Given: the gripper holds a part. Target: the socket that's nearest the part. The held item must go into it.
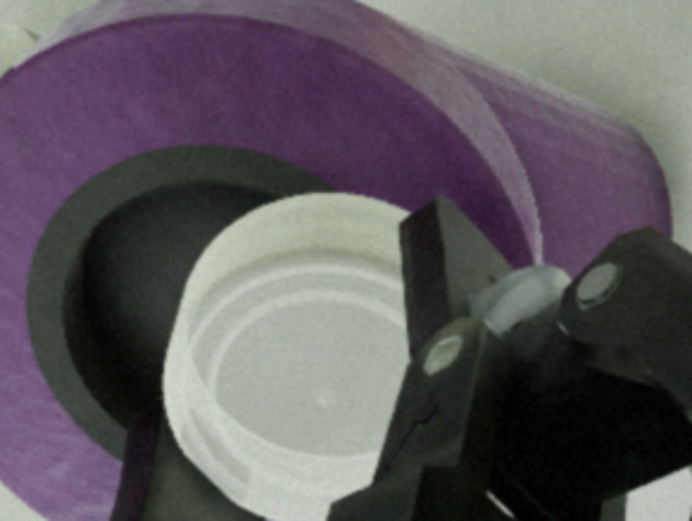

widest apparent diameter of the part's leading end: 307 px
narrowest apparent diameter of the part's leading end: 267 px
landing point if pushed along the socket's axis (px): [337, 316]
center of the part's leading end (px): [332, 334]
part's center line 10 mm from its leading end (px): [329, 369]
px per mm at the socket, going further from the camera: 5.8
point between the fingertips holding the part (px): [325, 345]

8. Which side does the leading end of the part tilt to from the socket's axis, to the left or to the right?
left

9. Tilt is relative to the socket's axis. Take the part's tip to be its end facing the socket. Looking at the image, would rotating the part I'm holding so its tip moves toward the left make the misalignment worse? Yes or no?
Yes
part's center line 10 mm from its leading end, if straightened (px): [323, 368]

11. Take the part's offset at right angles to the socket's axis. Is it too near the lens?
Yes

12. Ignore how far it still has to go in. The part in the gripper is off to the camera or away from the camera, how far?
To the camera, 8.9 mm.
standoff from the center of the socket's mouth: 5.5 mm
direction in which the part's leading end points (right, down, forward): [0.05, -0.50, 0.86]
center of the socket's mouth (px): [219, 331]
